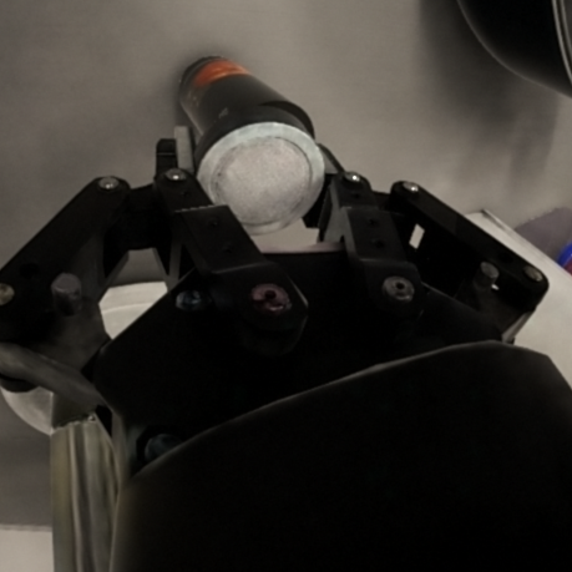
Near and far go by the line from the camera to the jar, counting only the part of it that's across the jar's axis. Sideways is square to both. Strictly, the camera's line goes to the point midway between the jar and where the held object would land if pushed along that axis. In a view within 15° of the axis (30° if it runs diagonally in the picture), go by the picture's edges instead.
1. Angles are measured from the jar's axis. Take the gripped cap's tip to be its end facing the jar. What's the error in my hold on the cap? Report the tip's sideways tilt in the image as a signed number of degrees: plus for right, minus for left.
10°
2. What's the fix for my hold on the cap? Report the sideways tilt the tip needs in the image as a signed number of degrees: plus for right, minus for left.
-10°
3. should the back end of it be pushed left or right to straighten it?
right
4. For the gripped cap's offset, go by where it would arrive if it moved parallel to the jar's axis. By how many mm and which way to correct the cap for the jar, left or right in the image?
8.3 mm right
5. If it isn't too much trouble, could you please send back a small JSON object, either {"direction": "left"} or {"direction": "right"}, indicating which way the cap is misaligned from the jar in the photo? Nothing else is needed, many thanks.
{"direction": "left"}
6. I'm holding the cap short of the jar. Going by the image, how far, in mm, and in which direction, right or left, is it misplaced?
8.3 mm, left
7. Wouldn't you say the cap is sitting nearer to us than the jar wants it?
Yes
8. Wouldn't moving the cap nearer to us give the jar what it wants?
No
